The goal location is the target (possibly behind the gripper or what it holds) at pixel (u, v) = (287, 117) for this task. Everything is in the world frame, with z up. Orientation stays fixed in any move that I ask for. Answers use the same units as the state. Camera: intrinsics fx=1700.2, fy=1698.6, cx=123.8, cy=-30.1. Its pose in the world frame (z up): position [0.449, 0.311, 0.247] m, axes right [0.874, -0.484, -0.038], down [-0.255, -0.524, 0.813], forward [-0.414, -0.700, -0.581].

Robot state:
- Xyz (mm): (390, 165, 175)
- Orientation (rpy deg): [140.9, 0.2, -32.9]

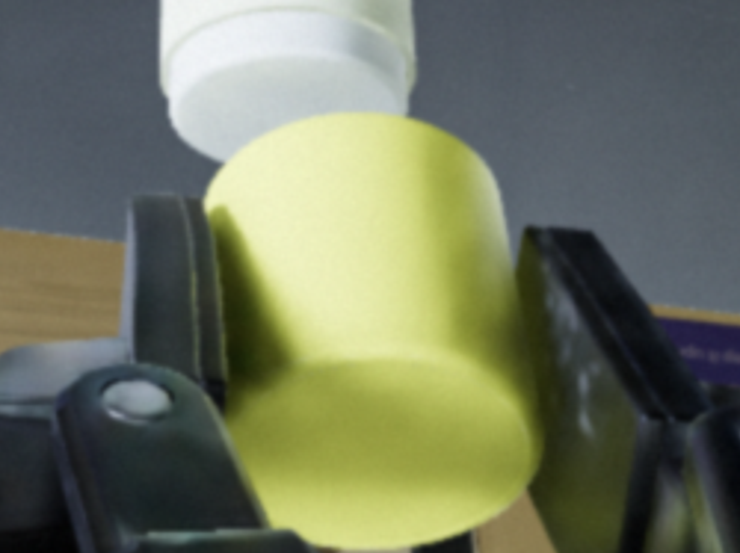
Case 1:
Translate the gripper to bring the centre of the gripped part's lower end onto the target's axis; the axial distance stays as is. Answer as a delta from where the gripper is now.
(-4, 6, 0)
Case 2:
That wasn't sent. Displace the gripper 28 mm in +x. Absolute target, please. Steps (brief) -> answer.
Now at (390, 165, 175)
Move by (28, 0, 0)
x: 390 + 28 = 418
y: 165 + 0 = 165
z: 175 + 0 = 175
=> (418, 165, 175)
